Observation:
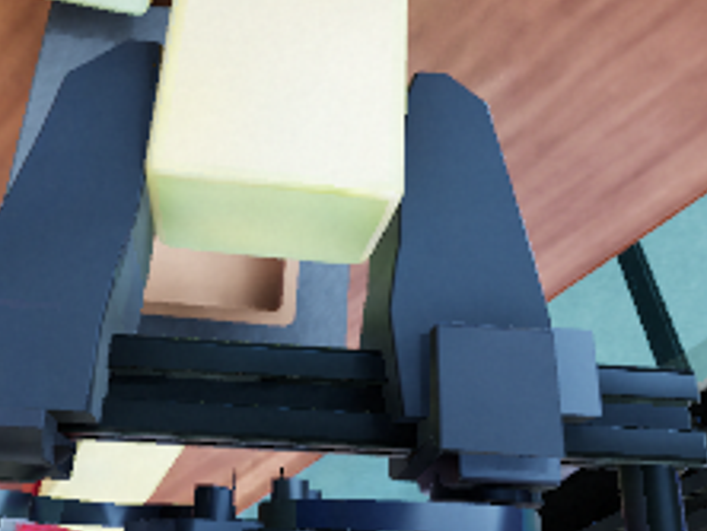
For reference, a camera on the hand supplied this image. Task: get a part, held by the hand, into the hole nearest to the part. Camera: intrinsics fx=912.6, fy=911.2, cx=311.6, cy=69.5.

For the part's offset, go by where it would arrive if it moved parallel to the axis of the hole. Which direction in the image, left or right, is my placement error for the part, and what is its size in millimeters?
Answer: Right, 11.1 mm
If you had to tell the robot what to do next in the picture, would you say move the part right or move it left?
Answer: I'd say move it left.
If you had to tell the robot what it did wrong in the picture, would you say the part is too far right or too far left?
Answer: I'd say it's too far right.
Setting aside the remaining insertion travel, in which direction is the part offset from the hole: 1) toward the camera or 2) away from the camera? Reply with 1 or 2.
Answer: 1
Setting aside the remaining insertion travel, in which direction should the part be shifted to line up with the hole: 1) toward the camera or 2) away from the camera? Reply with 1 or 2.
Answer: 2
